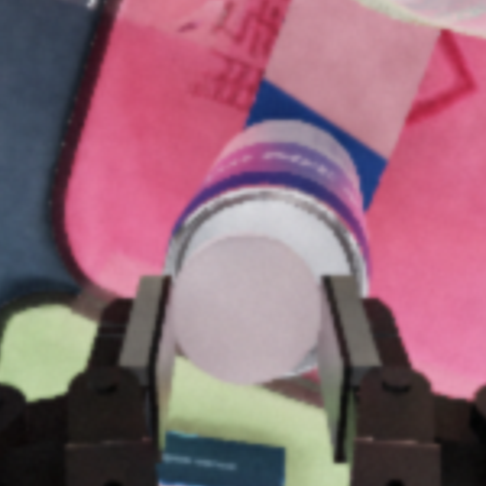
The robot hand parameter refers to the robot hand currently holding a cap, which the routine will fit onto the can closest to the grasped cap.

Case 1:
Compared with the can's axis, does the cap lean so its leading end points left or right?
left
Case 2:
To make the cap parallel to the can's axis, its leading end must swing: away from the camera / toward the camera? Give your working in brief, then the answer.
Leading end at [244, 302]
10 mm back along its center line: [245, 308]
If it were straight, that would be at [239, 319]
The difference has a component of 11.4 px toward the camera
At about 4.25 px/mm, that's 11.4 / 4.25 = 2.7 mm
Its back end leans asin(2.7 / 10) = 16° that way, so its leading end points away from the camera
Answer: toward
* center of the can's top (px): [264, 284]
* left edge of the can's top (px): [180, 263]
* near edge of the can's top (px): [284, 202]
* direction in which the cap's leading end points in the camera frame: [0.03, 0.02, 1.00]
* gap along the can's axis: 17.9 mm
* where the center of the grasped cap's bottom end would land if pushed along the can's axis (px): [251, 275]
